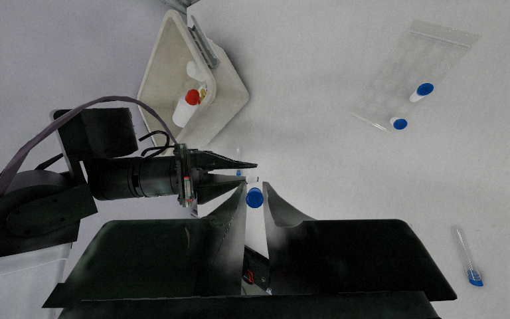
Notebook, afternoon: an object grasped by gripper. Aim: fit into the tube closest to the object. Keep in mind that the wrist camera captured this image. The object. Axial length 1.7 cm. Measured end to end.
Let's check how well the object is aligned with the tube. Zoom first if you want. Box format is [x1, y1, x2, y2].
[230, 130, 330, 230]
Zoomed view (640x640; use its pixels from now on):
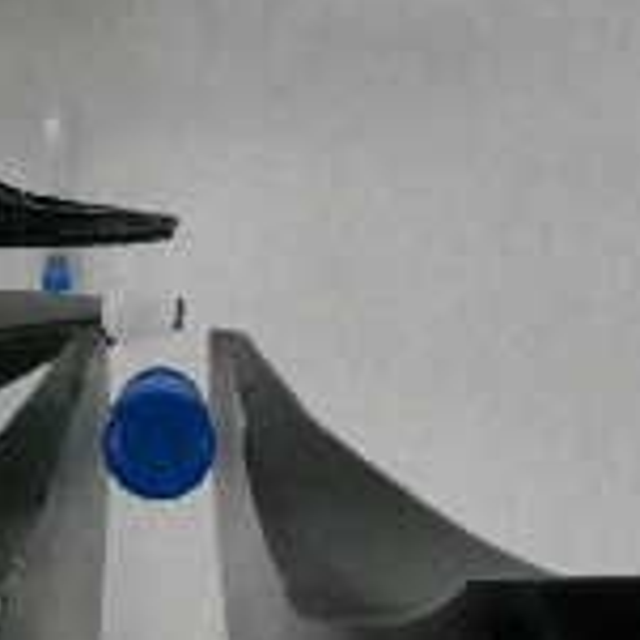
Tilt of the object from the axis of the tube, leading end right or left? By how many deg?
0.3 deg left
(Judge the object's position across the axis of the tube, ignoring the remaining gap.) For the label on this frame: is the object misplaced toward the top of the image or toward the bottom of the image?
Bottom
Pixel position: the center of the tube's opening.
[138, 314]
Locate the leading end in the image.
[160, 405]
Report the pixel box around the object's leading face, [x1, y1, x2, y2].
[118, 363, 202, 447]
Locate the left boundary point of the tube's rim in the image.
[103, 313]
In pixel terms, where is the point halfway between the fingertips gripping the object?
[160, 321]
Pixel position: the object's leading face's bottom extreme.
[160, 447]
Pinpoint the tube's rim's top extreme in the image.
[138, 278]
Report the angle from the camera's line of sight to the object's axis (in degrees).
15.4
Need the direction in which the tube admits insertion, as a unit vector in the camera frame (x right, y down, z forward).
[0.02, -0.06, 1.00]
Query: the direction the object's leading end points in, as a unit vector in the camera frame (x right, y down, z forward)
[0.01, -0.07, 1.00]
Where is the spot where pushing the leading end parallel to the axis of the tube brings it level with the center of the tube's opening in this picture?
[164, 349]
